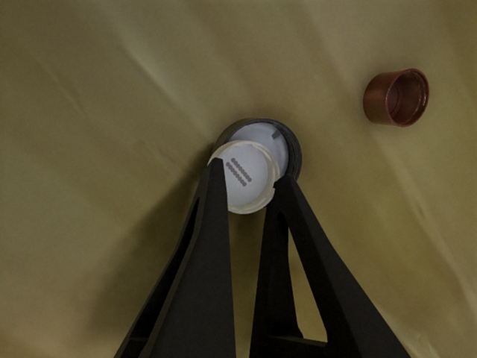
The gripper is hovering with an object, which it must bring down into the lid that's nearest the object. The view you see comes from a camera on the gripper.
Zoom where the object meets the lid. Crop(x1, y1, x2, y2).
crop(70, 78, 350, 358)
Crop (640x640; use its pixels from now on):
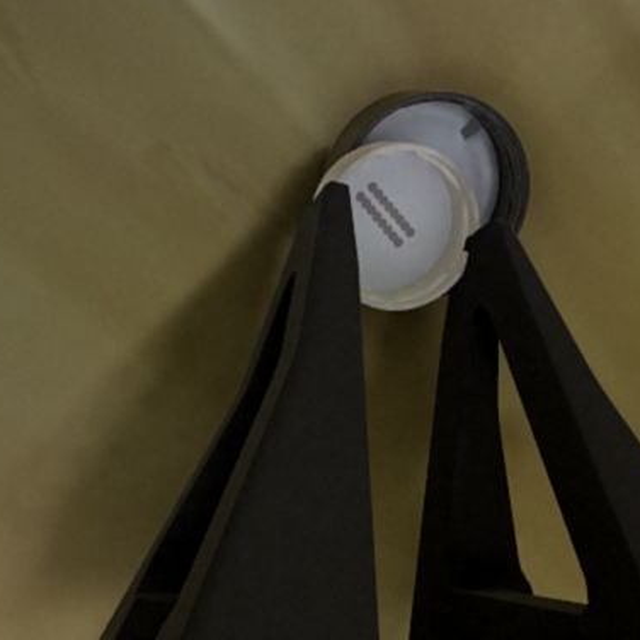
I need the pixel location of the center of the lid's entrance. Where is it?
(438, 199)
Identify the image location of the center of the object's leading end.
(384, 219)
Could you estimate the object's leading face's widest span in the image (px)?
155
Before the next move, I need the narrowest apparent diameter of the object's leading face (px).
144
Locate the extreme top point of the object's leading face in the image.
(382, 141)
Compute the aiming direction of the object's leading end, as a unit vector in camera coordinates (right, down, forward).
[-0.32, -0.18, 0.93]
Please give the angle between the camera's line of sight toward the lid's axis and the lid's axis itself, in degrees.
27
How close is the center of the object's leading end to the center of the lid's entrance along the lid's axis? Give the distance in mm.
3.6 mm
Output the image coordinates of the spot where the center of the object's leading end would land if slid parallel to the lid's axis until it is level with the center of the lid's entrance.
(378, 215)
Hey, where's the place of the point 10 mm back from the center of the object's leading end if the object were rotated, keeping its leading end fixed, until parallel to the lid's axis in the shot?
(401, 232)
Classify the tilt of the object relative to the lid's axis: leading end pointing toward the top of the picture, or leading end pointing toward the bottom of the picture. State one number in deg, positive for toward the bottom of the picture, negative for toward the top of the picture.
+5
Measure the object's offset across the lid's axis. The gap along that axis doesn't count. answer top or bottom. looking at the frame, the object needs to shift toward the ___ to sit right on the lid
top
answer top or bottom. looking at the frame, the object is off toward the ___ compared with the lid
bottom
